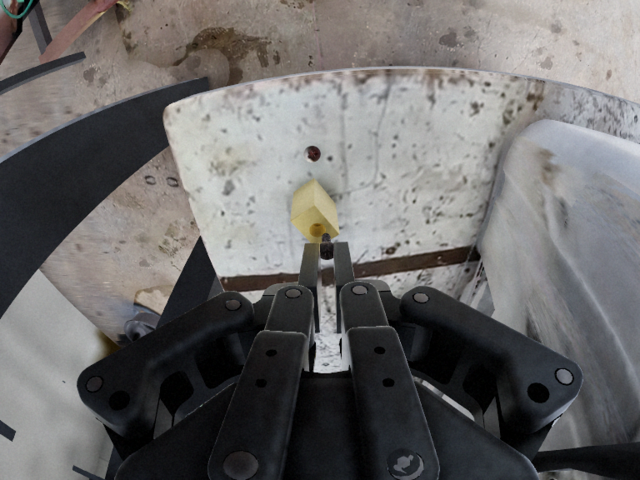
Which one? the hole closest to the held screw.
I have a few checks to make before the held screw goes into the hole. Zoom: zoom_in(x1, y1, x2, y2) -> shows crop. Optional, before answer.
zoom_in(280, 180, 380, 280)
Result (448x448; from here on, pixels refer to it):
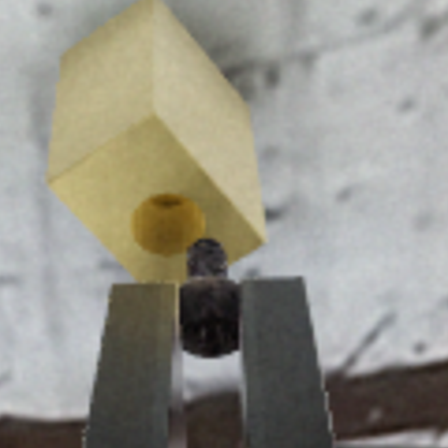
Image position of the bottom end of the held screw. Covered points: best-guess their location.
[204, 242]
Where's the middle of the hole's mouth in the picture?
[167, 225]
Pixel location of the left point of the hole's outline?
[129, 227]
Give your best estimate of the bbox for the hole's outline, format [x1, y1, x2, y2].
[130, 193, 204, 256]
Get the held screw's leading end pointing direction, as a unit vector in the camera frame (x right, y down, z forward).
[-0.02, -0.53, 0.85]
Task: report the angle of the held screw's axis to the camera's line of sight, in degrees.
31.1 degrees
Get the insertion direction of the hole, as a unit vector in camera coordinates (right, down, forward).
[-0.02, -0.58, 0.82]
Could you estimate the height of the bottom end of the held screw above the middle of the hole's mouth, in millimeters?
1 mm
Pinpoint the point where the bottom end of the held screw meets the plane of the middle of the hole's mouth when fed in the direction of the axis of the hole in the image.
[203, 234]
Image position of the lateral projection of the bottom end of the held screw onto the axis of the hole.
[167, 232]
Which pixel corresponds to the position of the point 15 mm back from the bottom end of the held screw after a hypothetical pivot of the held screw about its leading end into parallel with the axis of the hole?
[209, 325]
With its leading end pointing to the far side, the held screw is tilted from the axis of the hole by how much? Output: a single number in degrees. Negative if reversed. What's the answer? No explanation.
3.2
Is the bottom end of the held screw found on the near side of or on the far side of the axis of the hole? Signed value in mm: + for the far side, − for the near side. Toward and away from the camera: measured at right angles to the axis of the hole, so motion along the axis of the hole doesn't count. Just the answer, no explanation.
1
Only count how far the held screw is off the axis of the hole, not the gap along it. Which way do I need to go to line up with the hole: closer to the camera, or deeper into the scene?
Closer to the camera.
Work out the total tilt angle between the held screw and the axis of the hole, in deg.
3.2 degrees
